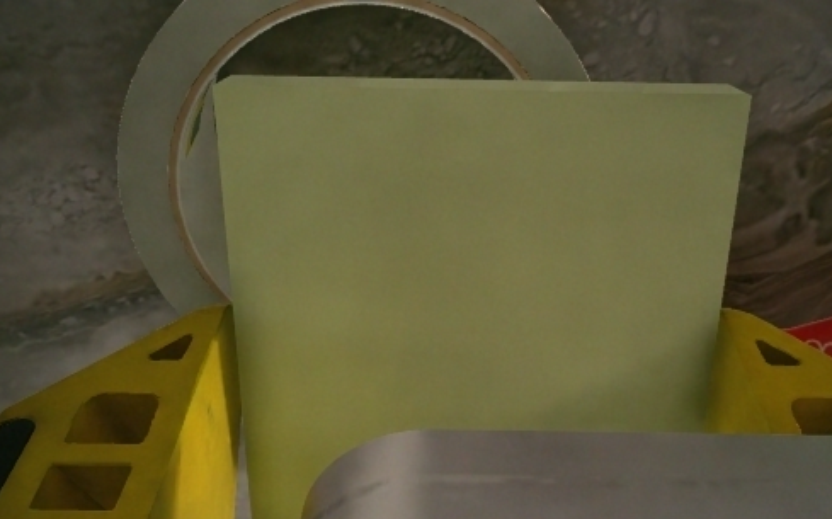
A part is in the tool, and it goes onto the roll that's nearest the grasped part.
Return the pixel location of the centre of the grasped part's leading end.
(475, 308)
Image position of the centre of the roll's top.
(370, 197)
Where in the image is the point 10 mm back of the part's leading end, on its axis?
(477, 332)
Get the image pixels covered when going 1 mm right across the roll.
4.9
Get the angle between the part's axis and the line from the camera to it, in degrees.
21.8
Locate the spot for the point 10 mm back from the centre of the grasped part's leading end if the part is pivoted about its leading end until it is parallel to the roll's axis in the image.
(482, 339)
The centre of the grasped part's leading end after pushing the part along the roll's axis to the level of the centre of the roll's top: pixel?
(454, 211)
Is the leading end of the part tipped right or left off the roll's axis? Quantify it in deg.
4.1° right
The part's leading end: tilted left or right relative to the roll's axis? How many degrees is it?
4.1° right
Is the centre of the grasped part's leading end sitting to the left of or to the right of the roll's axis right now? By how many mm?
16.7 mm right
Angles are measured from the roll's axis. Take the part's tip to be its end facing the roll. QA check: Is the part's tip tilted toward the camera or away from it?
The tip is tilted 8.3° away from the camera.
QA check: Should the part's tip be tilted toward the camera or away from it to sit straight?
The tip should be tilted 8.3° toward the camera.
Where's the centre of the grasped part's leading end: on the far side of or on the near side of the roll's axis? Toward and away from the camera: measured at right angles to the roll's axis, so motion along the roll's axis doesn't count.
far side
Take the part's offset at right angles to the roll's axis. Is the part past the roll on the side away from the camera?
Yes
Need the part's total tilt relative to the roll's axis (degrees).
9.2
